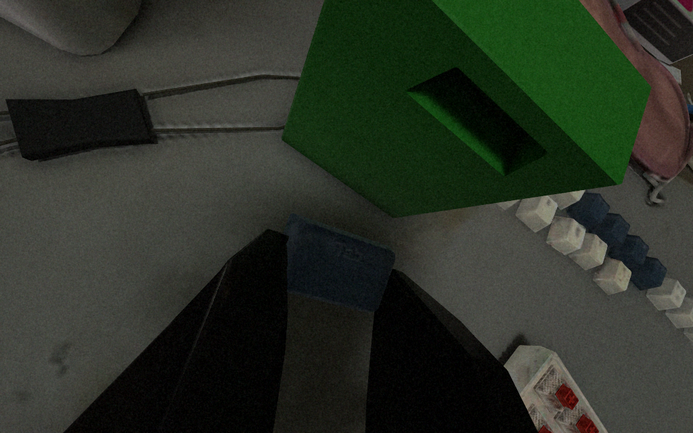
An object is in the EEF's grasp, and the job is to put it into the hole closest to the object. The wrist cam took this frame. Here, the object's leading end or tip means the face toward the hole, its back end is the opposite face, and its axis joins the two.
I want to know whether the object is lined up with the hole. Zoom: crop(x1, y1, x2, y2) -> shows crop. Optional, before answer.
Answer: crop(200, 0, 580, 380)
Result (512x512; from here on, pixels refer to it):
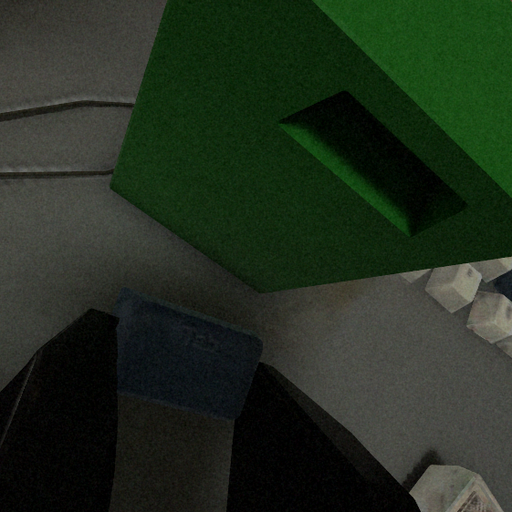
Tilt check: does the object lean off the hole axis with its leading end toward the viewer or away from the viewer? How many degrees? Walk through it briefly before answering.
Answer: If it were straight, the object would be seen about 79° from end-on
It's seen about 92° from end-on
Its back end leans 92 - 79 = 13° away from the viewer, so its leading end points toward the viewer
Final answer: toward, 13°
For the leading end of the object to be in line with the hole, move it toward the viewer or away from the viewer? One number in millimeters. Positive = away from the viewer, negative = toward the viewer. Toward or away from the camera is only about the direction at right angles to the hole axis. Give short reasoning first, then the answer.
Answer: Leading end at (201, 313), hole at (375, 169)
Gap along the axis ≈ 28.8 mm
Pushed straight in, it lands at (274, 186)
Its miss has a component of 56.9 px away from the viewer
Scale that way ≈ 3.81 px/mm
Offset = 56.9 / 3.81 = 14.9 mm
Final answer: -14.9
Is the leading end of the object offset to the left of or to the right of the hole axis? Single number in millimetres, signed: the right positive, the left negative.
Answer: -13.5
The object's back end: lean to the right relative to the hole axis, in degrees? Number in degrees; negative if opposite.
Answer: 9
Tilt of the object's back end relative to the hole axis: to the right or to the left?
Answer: right
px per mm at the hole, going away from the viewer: 5.1
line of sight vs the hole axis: 49°
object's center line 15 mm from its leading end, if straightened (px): (156, 391)
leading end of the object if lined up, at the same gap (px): (292, 337)
